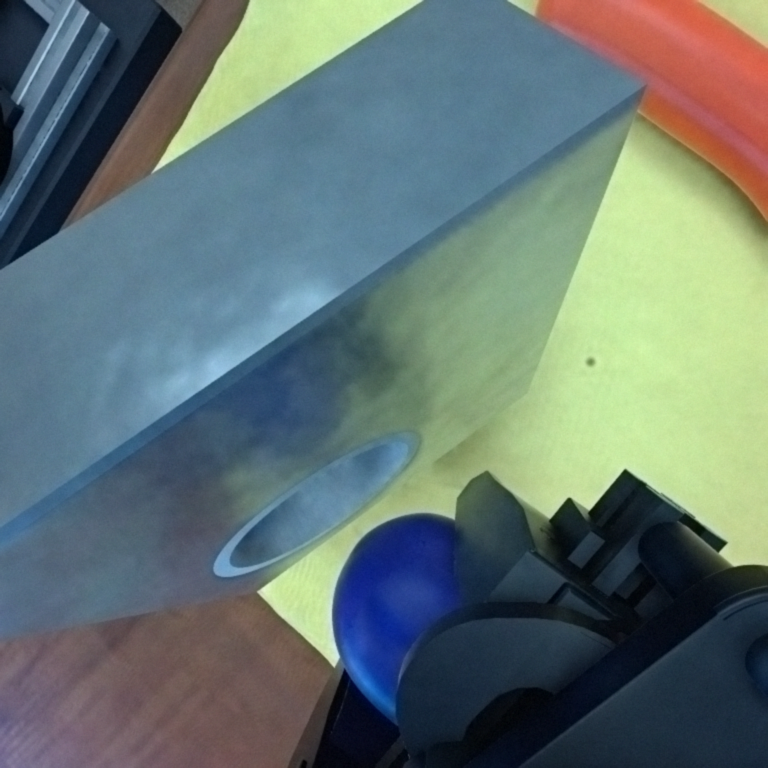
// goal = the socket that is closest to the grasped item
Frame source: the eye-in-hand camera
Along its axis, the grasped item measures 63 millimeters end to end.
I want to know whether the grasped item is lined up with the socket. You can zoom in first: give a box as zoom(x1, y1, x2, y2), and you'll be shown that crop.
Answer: zoom(130, 360, 470, 700)
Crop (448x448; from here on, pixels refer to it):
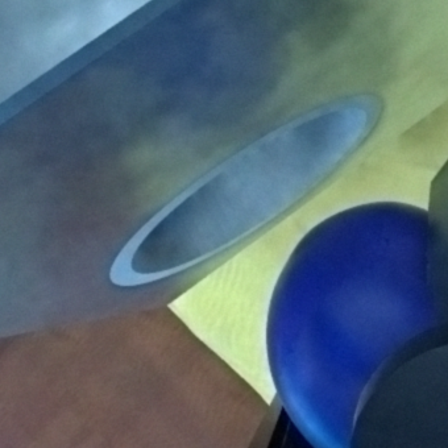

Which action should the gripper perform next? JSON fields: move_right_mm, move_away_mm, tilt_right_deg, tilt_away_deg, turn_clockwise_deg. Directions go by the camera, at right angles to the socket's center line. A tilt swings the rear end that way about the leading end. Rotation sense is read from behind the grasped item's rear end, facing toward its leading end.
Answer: {"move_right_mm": 0.1, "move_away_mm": -7.9, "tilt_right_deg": -20, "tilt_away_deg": -21, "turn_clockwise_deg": 0}
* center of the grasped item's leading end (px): (294, 253)
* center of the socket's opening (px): (258, 192)
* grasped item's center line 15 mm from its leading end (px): (367, 312)
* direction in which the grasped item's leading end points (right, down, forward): [-0.77, -0.64, -0.04]
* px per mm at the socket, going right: 6.8
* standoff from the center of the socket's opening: 9 mm
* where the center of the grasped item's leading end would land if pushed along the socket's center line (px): (264, 203)
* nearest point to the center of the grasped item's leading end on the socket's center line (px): (290, 246)
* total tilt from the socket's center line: 28°
